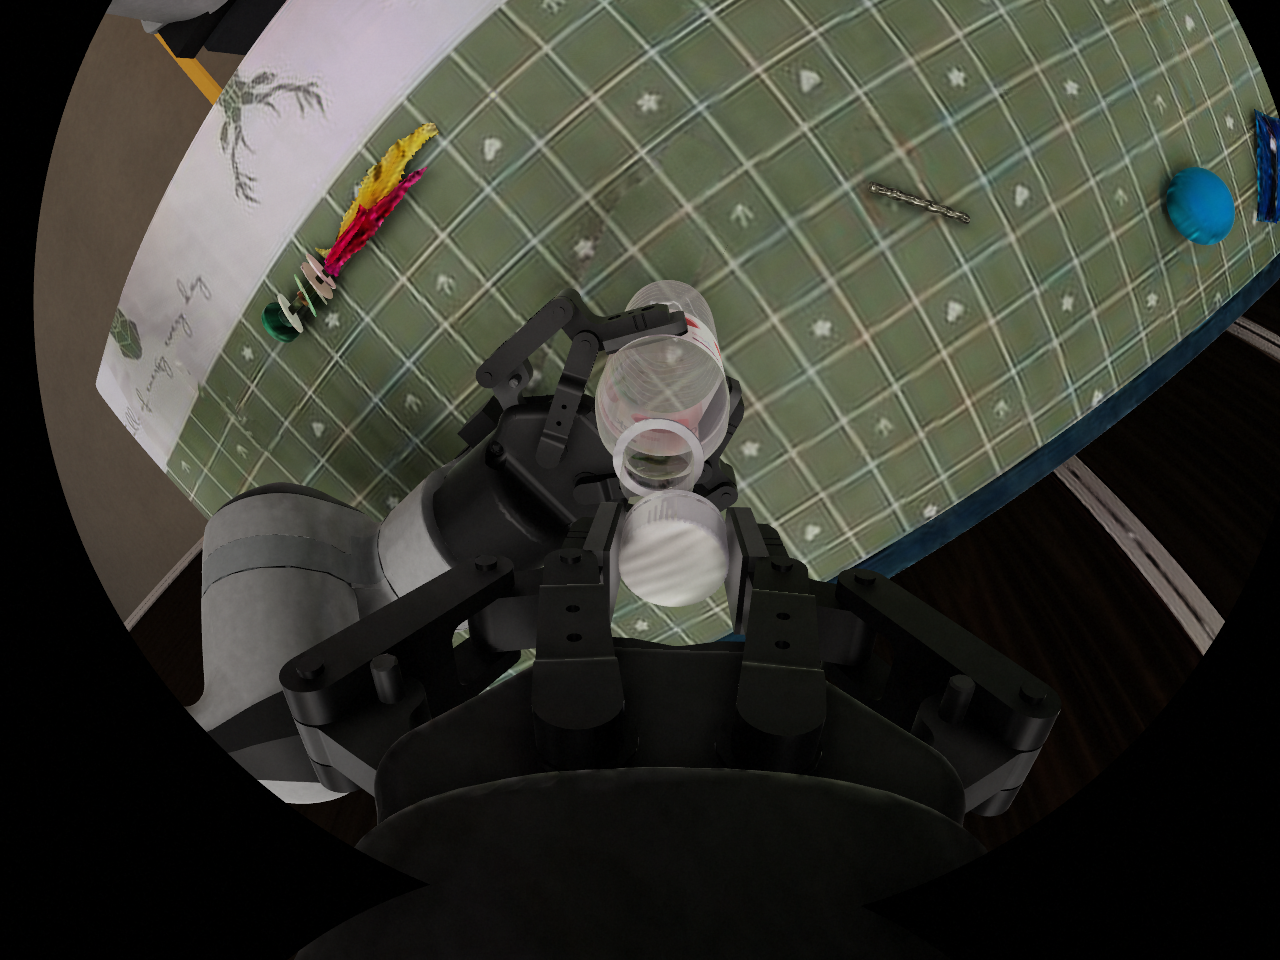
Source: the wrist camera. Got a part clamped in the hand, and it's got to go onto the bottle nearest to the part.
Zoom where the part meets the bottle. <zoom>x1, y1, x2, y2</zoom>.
<zoom>540, 390, 800, 650</zoom>
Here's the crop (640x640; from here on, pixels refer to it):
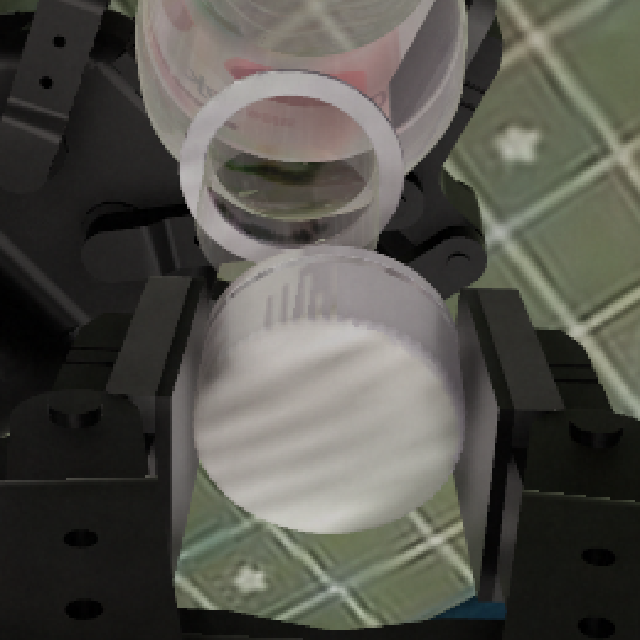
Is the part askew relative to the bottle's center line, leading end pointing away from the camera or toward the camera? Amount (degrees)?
away, 1 degree
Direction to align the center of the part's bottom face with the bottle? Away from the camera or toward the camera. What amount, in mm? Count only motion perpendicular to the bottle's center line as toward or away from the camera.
toward, 1.5 mm
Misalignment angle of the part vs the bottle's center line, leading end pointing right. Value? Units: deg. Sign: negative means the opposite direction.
0
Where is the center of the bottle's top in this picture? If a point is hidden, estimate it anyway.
(291, 175)
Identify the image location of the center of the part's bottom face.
(330, 355)
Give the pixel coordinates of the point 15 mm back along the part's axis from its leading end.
(328, 431)
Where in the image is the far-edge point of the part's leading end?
(324, 455)
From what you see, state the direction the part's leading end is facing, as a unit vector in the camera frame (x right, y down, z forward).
[0.07, -0.49, 0.87]
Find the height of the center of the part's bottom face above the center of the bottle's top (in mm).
42.5 mm
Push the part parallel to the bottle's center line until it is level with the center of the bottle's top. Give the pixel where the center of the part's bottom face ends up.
(333, 185)
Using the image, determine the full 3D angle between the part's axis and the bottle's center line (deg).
1 degree
